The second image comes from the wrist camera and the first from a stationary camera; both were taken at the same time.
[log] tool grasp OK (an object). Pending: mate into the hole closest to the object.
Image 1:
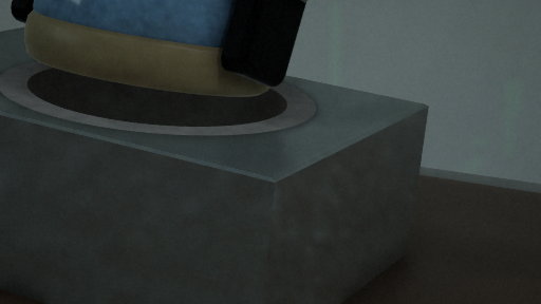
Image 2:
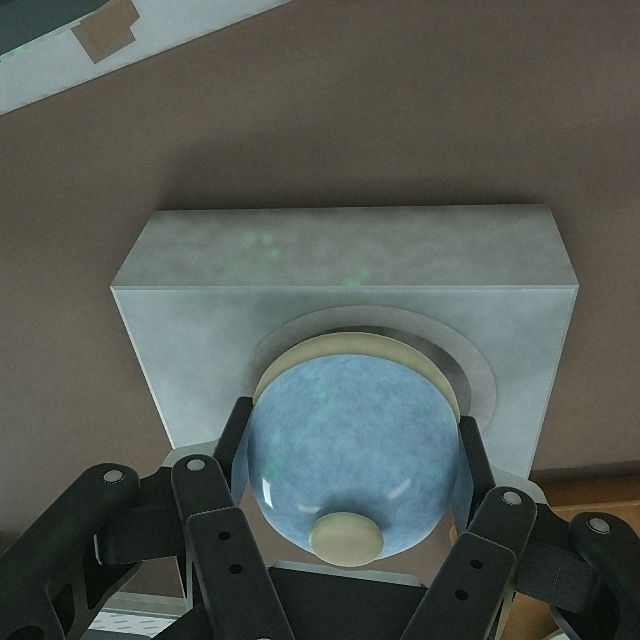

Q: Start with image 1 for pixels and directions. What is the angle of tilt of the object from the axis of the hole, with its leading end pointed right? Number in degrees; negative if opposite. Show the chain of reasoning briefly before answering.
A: Leading end at (148, 73)
10 mm back along its center line: (154, 35)
If it were straight, that would be at (151, 35)
The difference has a component of 2.9 px right
At about 3.93 px/mm, that's 2.9 / 3.93 = 0.7 mm
Its rear end leans asin(0.7 / 10) = 4° that way, so its leading end points left
Final answer: -4
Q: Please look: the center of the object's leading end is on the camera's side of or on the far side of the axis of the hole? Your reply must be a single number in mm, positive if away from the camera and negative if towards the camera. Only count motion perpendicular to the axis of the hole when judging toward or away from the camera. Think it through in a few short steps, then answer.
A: Image 1: leading end at (148, 73), hole at (158, 91)
Image 2: leading end at (354, 409), hole at (367, 401)
Let g be the gap along the axis, d the offset away from image 1's camera, and s the offset to the right in image 1
s ≈ -3.0 mm
In image 1 it looks 4.4 mm out along the axis: 0.97 g + 0.23 d = 4.4
In image 2 it looks 2.8 mm out along the axis: 0.75 g - 0.55 d - 0.37 s = 2.8
Solving: g = 4.0 mm, d = 2.4 mm
Final answer: 2.4
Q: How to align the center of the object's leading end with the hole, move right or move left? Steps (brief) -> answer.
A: Leading end at (148, 73), hole at (158, 91)
Gap along the axis ≈ 4.0 mm
Pushed straight in, it lands at (147, 88)
Its miss has a component of 11.6 px left
Scale that way ≈ 3.9 px/mm
Offset = 11.6 / 3.9 = 3.0 mm
Final answer: Right
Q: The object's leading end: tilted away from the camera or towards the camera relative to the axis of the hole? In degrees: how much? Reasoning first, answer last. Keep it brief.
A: If it were straight, the object would be seen about 77° from end-on
It's seen about 84° from end-on
Its rear end leans 84 - 77 = 7° away from the camera, so its leading end points towards the camera
Final answer: Towards, 7 deg
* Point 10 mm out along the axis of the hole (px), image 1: (161, 53)
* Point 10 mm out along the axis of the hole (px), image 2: (365, 425)
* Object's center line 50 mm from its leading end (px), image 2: (345, 544)
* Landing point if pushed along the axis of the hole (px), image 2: (355, 400)
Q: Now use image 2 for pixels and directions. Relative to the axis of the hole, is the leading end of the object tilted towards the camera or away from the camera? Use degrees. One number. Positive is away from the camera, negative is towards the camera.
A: 8
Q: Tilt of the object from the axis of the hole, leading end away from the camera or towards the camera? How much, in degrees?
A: Away, 8 deg
